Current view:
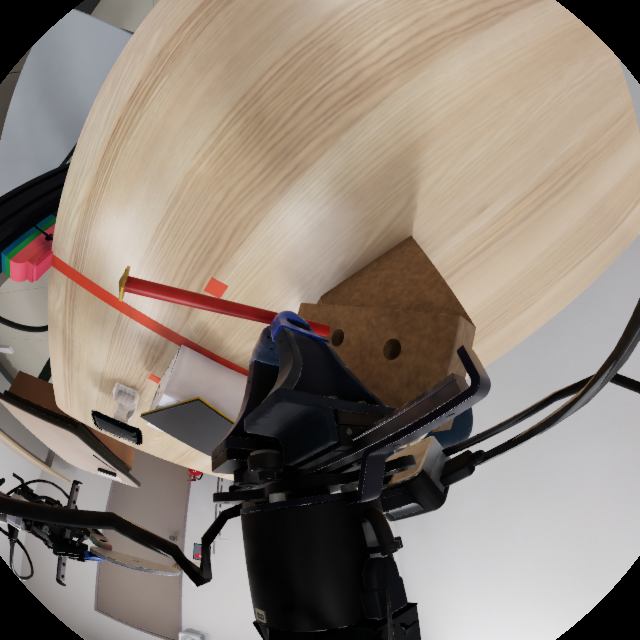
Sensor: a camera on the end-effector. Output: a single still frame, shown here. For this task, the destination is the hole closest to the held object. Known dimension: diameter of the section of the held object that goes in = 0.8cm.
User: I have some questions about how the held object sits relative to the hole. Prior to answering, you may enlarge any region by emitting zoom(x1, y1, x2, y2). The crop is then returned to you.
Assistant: zoom(290, 300, 390, 400)
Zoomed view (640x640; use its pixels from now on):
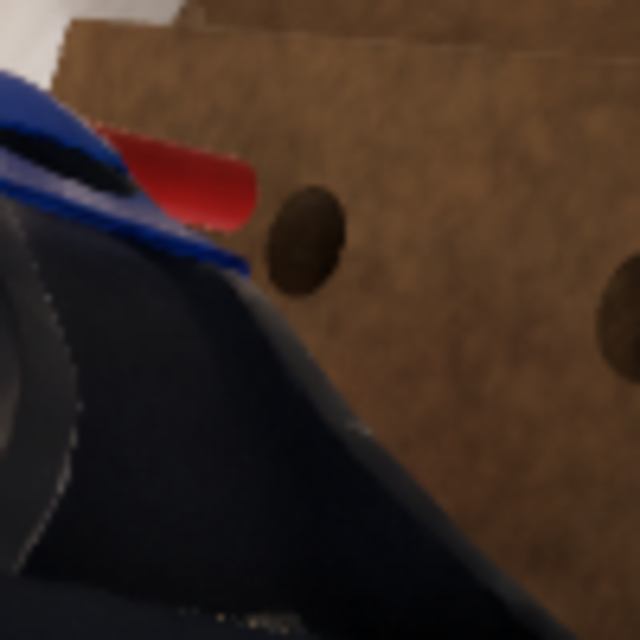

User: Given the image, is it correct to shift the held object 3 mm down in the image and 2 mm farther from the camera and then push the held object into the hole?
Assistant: No. Swing the held object's rear end 4° up in the image, pivoting on its leading end. Then make that move, and push it straight in.
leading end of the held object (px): (247,198)
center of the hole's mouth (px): (304,241)
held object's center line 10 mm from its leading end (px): (176,182)
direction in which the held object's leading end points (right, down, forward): [0.76, 0.19, 0.62]
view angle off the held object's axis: 50°
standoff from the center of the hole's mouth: 12 mm
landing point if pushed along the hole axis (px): (323,222)
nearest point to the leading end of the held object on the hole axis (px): (228,217)
